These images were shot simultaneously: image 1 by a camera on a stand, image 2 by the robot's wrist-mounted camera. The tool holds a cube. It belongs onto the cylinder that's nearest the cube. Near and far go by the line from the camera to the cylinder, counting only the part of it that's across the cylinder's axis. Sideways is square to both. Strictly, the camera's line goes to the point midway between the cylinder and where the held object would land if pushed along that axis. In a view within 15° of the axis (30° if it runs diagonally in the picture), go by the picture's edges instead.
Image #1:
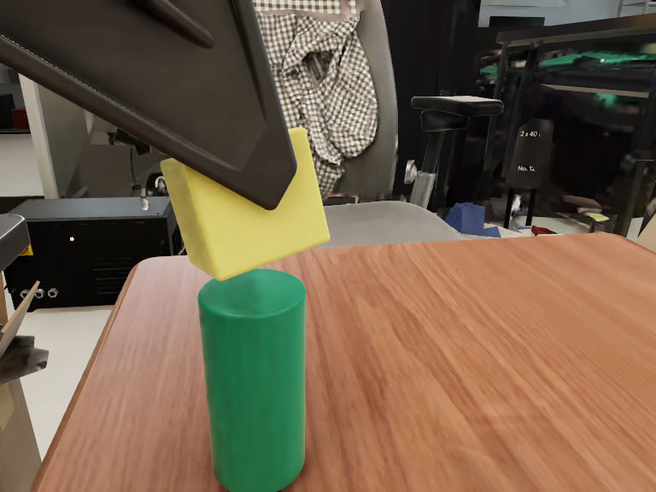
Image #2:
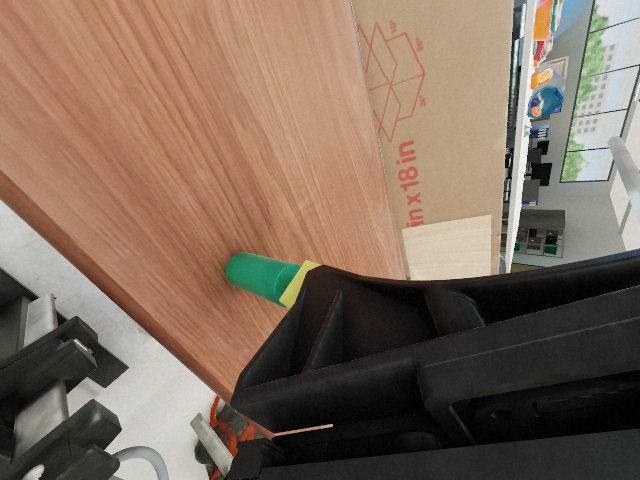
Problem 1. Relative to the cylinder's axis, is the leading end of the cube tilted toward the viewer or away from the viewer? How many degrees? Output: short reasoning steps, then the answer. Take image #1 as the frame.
Leading end at (257, 253)
10 mm back along its center line: (247, 217)
If it were straight, that would be at (256, 217)
The difference has a component of 1.9 px away from the viewer
At about 1.23 px/mm, that's 1.9 / 1.23 = 1.5 mm
Its back end leans asin(1.5 / 10) = 9° that way, so its leading end points toward the viewer
So: toward, 9 deg
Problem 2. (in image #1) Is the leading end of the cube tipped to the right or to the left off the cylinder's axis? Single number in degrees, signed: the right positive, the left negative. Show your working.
Leading end at (257, 253)
10 mm back along its center line: (247, 217)
If it were straight, that would be at (256, 217)
The difference has a component of 8.9 px to the left
At about 3.95 px/mm, that's 8.9 / 3.95 = 2.3 mm
Its back end leans asin(2.3 / 10) = 13° that way, so its leading end points to the right
So: 13
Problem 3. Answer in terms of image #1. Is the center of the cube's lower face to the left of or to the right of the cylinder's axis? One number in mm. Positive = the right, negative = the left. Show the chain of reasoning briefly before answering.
Leading end at (257, 253), cylinder at (252, 289)
Gap along the axis ≈ 11.5 mm
Pushed straight on, it lands at (259, 292)
Its miss has a component of 6.9 px to the right
Scale that way ≈ 3.71 px/mm
Offset = 6.9 / 3.71 = 1.9 mm
So: 1.9
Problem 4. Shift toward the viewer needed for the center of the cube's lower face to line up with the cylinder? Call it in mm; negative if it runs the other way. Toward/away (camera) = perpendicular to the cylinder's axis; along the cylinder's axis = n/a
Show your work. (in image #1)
Image #1: leading end at (257, 253), cylinder at (252, 289)
Image #2: leading end at (307, 290), cylinder at (292, 285)
Let g be the gap along the axis, d the offset away from image #1's camera, and s the offset to the right in image #1
s ≈ 1.9 mm
In image #1 it looks 9.3 mm out along the axis: 0.89 g + 0.45 d = 9.3
In image #2 it looks 10.2 mm out along the axis: 0.72 g - 0.58 d + 0.39 s = 10.2
Solving: g = 11.5 mm, d = -2.1 mm
So: -2.1
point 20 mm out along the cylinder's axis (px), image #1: (249, 220)
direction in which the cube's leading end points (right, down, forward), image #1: [0.23, 0.94, 0.25]
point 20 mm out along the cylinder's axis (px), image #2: (314, 293)
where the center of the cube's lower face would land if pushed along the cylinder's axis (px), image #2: (295, 286)
